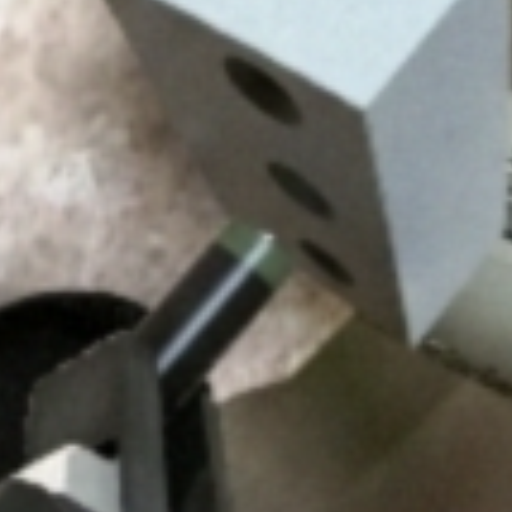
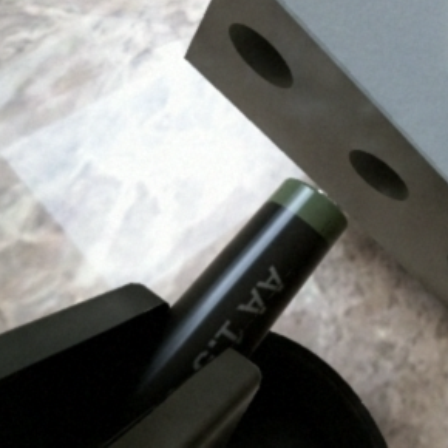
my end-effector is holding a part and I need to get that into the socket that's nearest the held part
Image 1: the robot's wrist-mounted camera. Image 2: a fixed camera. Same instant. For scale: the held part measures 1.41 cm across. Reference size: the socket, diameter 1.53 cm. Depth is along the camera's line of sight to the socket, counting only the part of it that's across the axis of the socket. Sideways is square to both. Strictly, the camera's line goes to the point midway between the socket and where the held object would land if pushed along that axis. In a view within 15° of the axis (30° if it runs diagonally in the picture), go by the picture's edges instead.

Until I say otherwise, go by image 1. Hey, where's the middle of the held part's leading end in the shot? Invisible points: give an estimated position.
(267, 237)

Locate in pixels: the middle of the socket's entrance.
(300, 190)

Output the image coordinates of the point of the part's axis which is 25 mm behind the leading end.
(171, 352)

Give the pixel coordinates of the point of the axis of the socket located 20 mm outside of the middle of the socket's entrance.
(229, 275)

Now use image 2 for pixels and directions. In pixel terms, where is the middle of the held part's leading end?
(322, 196)

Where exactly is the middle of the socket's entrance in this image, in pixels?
(378, 175)

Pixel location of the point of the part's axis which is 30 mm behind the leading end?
(194, 351)

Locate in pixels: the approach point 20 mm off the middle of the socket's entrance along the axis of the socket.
(313, 255)

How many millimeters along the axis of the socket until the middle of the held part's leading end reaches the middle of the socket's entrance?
12.3 mm

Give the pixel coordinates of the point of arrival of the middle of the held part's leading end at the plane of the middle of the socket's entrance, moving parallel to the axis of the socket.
(363, 149)

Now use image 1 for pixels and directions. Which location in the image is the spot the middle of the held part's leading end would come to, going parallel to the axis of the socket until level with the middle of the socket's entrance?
(311, 184)

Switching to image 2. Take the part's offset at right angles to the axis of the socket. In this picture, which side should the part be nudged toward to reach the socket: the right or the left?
It should be nudged toward the right.

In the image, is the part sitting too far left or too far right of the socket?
Left

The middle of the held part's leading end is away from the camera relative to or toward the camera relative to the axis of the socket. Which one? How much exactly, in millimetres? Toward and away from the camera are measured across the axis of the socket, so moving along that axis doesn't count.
Toward, 5.9 mm

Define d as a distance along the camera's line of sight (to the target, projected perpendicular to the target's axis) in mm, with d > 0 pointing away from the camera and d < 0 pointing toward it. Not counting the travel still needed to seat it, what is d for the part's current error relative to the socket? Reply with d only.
-5.9

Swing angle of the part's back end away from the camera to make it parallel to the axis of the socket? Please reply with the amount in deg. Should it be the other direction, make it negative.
-1

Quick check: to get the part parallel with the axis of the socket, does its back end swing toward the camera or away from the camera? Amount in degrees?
Toward, 1 degree

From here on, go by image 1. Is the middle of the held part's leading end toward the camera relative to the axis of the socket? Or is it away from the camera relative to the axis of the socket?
Toward
